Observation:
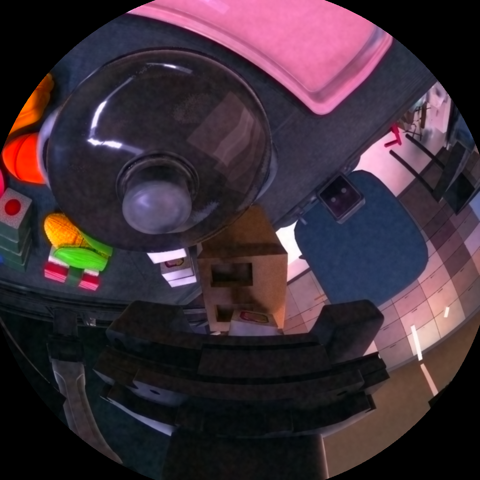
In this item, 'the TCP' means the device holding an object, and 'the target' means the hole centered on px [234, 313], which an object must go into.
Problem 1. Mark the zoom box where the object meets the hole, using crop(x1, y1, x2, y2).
crop(170, 260, 310, 400)
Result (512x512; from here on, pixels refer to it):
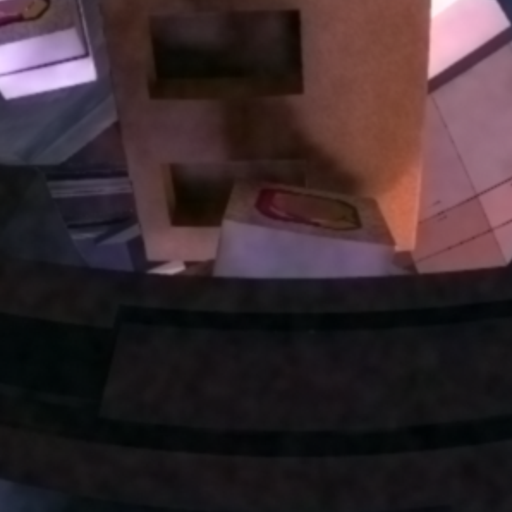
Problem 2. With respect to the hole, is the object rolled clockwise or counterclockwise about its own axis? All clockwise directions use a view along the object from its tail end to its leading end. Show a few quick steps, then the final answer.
Across its leading end, its midline runs from (230, 213) to (367, 235)
Matched to the hole, that would run from (229, 227) to (368, 220)
So it's rolled about 13° clockwise
=> clockwise
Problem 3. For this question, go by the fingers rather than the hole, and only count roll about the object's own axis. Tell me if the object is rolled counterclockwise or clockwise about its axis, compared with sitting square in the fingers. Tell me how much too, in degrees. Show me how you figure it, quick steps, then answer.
Across its leading end, its midline runs from (230, 213) to (367, 235)
Square in the fingers, that would run from (228, 224) to (368, 223)
So it's rolled about 10° clockwise
=> clockwise, 10 degrees
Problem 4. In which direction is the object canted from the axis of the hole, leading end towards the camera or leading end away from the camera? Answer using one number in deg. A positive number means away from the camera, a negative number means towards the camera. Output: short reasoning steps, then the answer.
If it were straight, the object would be seen about 42° from end-on
It's seen about 19° from end-on
Its tail end leans 42 - 19 = 23° towards the camera, so its leading end points away from the camera
=> 23
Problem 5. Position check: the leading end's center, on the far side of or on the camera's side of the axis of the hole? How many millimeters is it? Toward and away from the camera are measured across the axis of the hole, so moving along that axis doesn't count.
far side, 3.2 mm
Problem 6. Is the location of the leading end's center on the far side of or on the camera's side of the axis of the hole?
far side
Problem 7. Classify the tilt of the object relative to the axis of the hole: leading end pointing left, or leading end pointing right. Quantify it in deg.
right, 2 degrees
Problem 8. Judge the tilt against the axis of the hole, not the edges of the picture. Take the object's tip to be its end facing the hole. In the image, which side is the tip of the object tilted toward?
Right
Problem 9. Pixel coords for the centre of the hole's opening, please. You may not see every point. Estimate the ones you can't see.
(235, 195)
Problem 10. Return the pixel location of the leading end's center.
(299, 225)
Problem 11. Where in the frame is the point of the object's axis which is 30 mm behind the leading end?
(300, 267)
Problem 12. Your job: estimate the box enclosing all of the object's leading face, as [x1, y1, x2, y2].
[223, 176, 375, 270]
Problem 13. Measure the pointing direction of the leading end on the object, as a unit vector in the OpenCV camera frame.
[0.05, 0.14, 0.99]
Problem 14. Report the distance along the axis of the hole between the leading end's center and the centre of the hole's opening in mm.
8.7 mm
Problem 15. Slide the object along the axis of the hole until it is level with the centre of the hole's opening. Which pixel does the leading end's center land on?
(298, 204)
